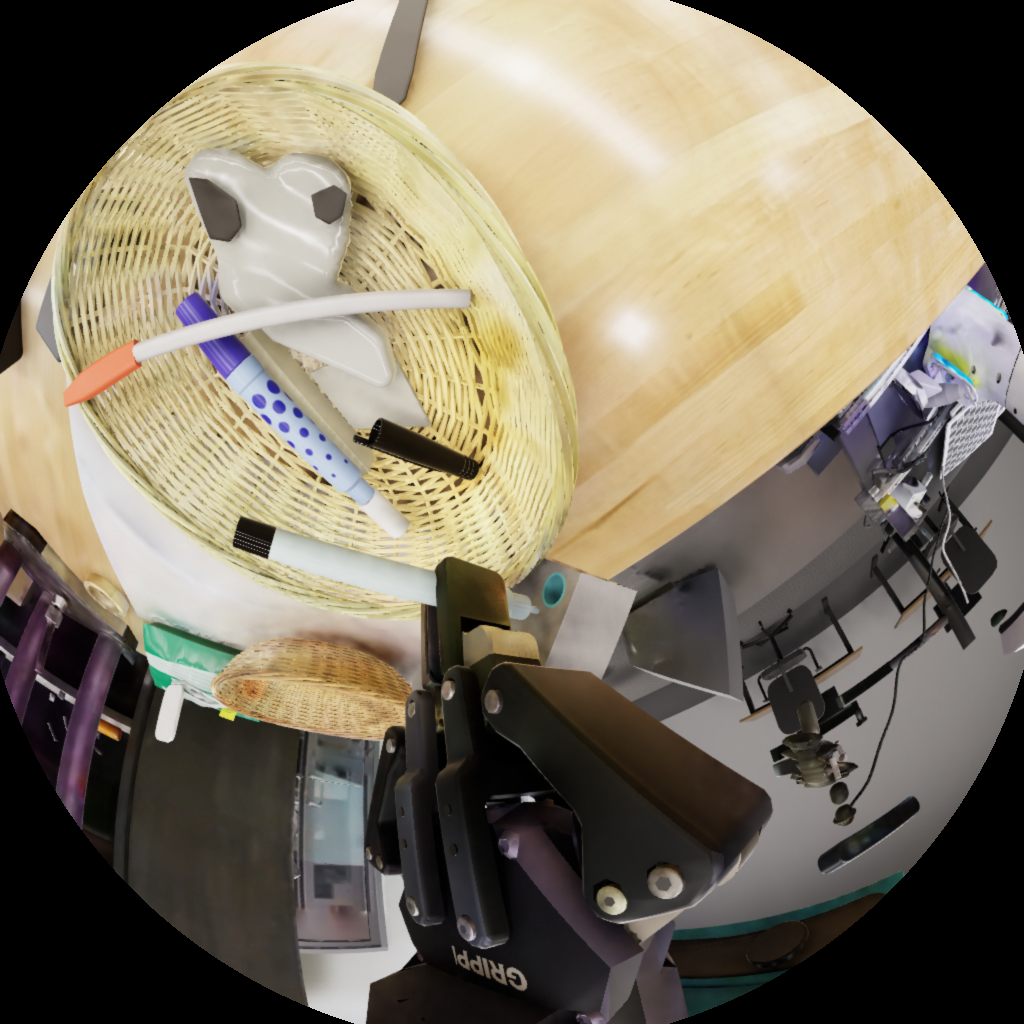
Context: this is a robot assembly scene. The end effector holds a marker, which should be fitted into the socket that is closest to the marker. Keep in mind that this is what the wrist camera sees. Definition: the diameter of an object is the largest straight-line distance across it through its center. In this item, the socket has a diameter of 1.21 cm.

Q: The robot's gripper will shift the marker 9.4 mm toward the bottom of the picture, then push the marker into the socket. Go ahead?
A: No. That move goes the wrong way. Tilt the marker's rear end 2° toward the top of the picture and 7° to the far side, pivoting on its leading end. Move the marker 9.4 mm toward the top of the picture. Then guide it straight in.

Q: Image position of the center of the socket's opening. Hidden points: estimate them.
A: (553, 589)

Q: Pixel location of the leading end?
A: (538, 610)

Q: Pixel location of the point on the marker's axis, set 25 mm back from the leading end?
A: (486, 600)

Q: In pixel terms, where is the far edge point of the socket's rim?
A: (545, 587)

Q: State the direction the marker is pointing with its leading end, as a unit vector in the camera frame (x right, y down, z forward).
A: [0.78, 0.31, 0.55]

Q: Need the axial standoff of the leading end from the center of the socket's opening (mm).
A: 4.4 mm

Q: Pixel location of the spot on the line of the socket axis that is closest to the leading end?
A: (544, 587)

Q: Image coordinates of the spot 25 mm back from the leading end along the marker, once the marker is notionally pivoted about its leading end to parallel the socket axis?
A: (482, 596)

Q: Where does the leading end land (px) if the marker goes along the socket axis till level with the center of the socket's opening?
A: (547, 612)
